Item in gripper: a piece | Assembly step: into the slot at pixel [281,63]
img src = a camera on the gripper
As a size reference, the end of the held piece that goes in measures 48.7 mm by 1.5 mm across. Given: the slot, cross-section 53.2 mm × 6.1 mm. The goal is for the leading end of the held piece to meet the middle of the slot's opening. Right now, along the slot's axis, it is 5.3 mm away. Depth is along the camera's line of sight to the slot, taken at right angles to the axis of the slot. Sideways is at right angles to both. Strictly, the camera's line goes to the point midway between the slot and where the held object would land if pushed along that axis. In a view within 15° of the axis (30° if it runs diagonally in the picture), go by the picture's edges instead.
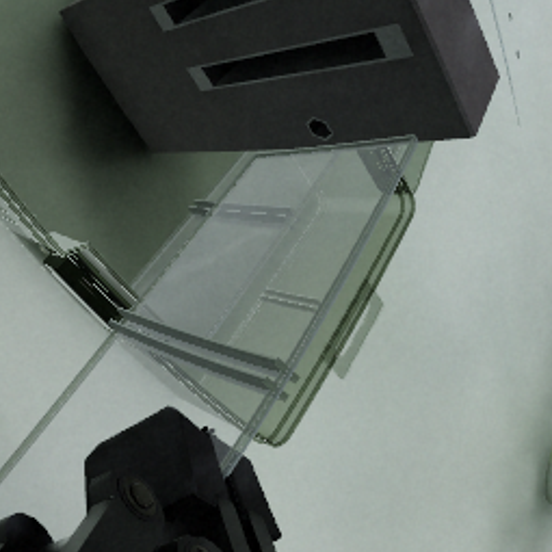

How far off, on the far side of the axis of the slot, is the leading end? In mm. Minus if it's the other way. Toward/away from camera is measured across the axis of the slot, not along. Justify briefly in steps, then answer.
Leading end at (327, 148), slot at (281, 63)
Gap along the axis ≈ 5.3 mm
Pushed straight in, it lands at (337, 133)
Its miss has a component of 19.2 px further from the camera
Scale that way ≈ 2.81 px/mm
Offset = 19.2 / 2.81 = 6.8 mm
Answer: 6.8
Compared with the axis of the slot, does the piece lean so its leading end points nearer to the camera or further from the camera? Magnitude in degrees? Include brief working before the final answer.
If it were straight, the piece would be seen about 54° from end-on
It's seen about 54° from end-on
Its back end leans 54 - 54 = 0°
Answer: 0°
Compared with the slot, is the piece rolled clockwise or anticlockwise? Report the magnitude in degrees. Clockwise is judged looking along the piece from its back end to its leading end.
anticlockwise, 3°
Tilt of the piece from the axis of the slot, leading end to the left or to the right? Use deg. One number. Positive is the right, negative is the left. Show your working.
Leading end at (327, 148)
50 mm back along its center line: (200, 330)
If it were straight, that would be at (196, 327)
The difference has a component of 5.2 px to the right
At about 5.6 px/mm, that's 5.2 / 5.6 = 0.9 mm
Its back end leans asin(0.9 / 50) = 1° that way, so its leading end points to the left
Answer: -1
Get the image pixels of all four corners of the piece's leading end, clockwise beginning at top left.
(254, 153), (417, 134), (420, 139), (257, 157)
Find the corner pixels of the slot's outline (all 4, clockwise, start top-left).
(201, 67), (374, 31), (387, 57), (213, 86)
